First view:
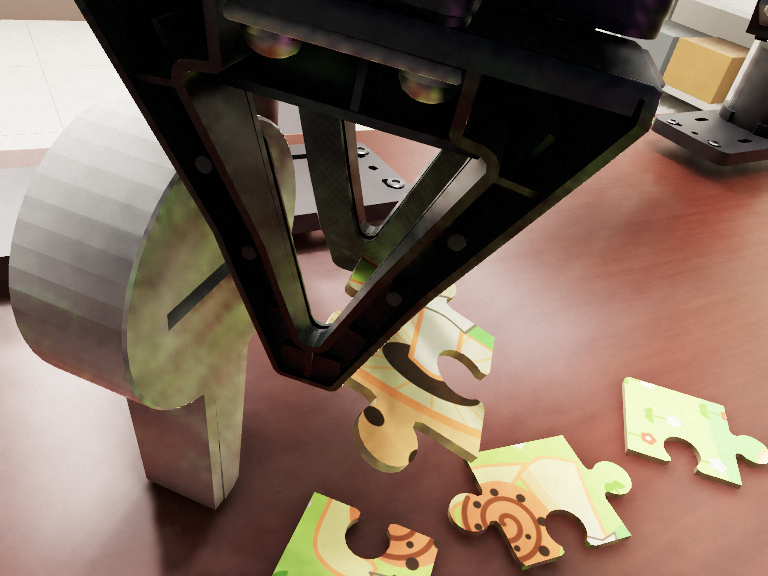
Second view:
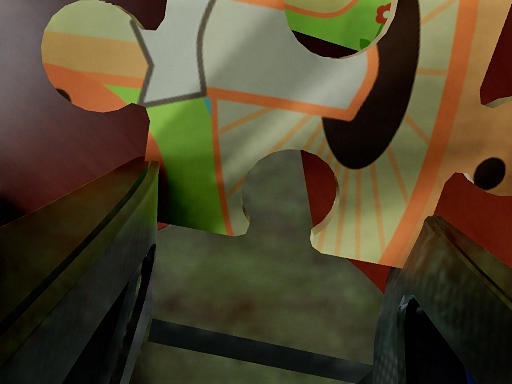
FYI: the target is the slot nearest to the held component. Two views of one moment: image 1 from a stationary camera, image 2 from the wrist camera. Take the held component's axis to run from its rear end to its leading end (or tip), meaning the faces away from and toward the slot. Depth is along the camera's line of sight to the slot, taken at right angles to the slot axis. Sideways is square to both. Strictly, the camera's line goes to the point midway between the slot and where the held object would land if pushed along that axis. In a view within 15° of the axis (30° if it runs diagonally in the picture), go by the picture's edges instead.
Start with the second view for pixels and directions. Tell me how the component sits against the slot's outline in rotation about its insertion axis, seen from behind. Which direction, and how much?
Clockwise, 2.8 degrees

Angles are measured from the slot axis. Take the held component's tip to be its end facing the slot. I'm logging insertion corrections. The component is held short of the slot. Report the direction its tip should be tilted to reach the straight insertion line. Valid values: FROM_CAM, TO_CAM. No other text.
FROM_CAM

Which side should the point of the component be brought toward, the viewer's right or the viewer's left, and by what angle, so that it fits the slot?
The viewer's left, 14.7°

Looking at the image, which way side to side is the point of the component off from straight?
Right

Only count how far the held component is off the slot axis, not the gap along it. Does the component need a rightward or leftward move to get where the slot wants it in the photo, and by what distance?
Rightward, 8.4 mm

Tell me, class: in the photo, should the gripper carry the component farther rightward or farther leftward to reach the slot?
It should carry it farther rightward.

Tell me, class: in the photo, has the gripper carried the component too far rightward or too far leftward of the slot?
It has carried it too far leftward.
